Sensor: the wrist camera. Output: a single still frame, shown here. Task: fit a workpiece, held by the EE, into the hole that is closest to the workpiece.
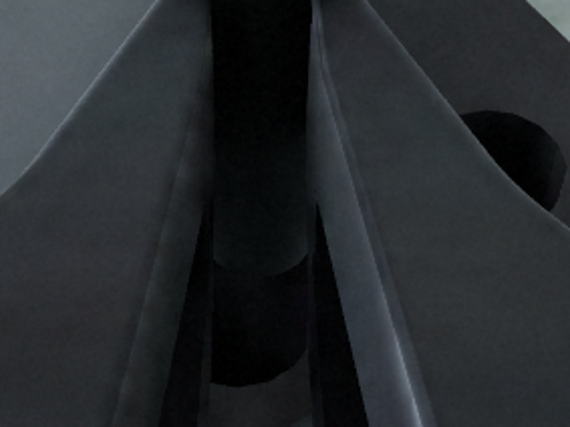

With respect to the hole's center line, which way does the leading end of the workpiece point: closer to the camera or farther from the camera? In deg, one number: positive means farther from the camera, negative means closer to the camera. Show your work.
If it were straight, the workpiece would be seen about 33° from end-on
It's seen about 32° from end-on
Its back end leans 33 - 32 = 1° closer to the camera, so its leading end points farther from the camera
=> 1
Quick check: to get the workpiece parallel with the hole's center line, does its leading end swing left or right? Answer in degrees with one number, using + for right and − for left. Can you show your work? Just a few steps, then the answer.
Leading end at [258, 241]
20 mm back along its center line: [259, 97]
If it were straight, that would be at [257, 93]
The difference has a component of 2.0 px right
At about 13.47 px/mm, that's 2.0 / 13.47 = 0.1 mm
Its back end leans asin(0.1 / 20) = 0° that way
=> 0
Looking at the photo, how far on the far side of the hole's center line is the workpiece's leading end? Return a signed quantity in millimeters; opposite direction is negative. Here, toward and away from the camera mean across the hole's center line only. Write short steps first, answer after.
Leading end at [258, 241], hole at [237, 318]
Gap along the axis ≈ 2.2 mm
Pushed straight in, it lands at [258, 255]
Its miss has a component of 62.4 px farther from the camera
Scale that way ≈ 10.04 px/mm
Offset = 62.4 / 10.04 = 6.2 mm
=> 6.2
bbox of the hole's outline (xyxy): [159, 252, 315, 387]
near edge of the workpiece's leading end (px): [258, 285]
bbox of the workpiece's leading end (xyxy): [206, 199, 309, 285]
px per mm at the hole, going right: 11.9
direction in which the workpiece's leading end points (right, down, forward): [0.01, 0.56, 0.83]
